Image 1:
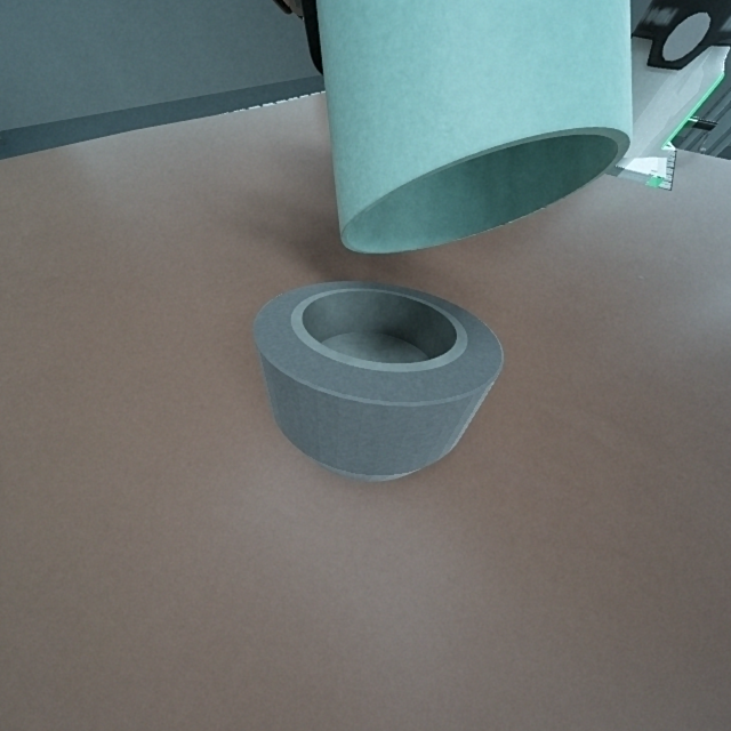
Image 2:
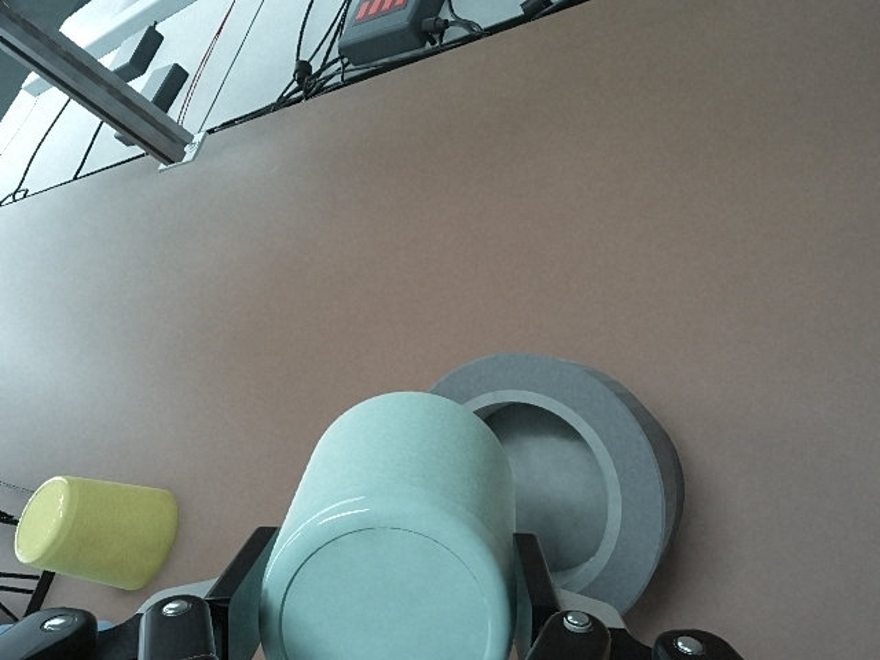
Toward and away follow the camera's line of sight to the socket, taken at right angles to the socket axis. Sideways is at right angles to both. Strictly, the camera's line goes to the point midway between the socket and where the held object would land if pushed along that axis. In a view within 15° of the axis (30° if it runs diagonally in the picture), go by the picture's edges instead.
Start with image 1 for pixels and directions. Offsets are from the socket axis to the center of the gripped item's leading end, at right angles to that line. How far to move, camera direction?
12 mm away from the camera.
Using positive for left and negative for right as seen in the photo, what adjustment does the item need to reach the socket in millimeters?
+20 mm
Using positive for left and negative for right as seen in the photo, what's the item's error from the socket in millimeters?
-20 mm
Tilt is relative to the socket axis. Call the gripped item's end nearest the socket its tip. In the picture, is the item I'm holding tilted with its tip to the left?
No
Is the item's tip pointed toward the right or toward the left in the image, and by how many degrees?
Toward the right, 20°
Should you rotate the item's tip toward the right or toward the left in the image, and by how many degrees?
Toward the left, 20°
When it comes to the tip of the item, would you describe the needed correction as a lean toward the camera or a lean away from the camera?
Away
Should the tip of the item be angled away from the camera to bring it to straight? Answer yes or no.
yes
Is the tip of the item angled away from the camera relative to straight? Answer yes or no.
no
